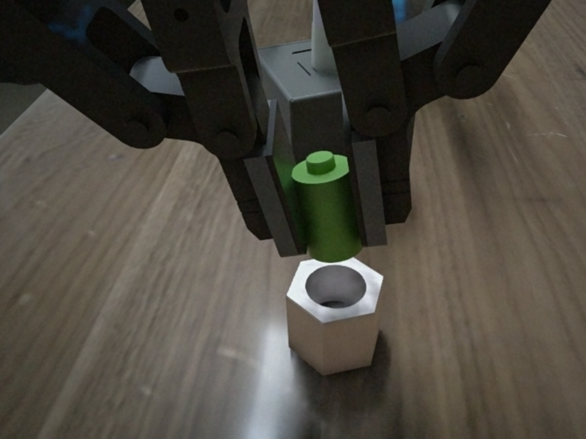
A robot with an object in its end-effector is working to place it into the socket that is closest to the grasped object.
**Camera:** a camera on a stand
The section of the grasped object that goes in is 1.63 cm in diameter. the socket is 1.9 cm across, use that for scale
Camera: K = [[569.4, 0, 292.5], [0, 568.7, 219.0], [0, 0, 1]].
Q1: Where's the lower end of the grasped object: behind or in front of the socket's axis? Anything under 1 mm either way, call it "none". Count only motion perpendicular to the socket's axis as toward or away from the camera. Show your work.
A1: Leading end at (335, 246), socket at (335, 285)
Gap along the axis ≈ 20.9 mm
Pushed straight in, it lands at (334, 297)
Its miss has a component of 12.3 px toward the viewer
Scale that way ≈ 2.35 px/mm
Offset = 12.3 / 2.35 = 5.2 mm
Answer: in front
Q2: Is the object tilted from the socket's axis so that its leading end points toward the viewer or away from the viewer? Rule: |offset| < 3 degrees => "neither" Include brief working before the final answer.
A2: If it were straight, the object would be seen about 49° from end-on
It's seen about 56° from end-on
Its upper end leans 56 - 49 = 7° away from the viewer, so its leading end points toward the viewer
Answer: toward
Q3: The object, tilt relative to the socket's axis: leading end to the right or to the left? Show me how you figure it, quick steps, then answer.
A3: Leading end at (335, 246)
20 mm back along its center line: (324, 183)
If it were straight, that would be at (337, 188)
The difference has a component of 12.7 px to the left
At about 3.84 px/mm, that's 12.7 / 3.84 = 3.3 mm
Its upper end leans asin(3.3 / 20) = 9° that way, so its leading end points to the right
Answer: right
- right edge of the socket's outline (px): (366, 286)
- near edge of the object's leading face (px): (335, 263)
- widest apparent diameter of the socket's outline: 61 px
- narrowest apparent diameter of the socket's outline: 43 px
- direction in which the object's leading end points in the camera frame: [0.19, 0.84, 0.50]
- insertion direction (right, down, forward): [0.03, 0.78, 0.62]
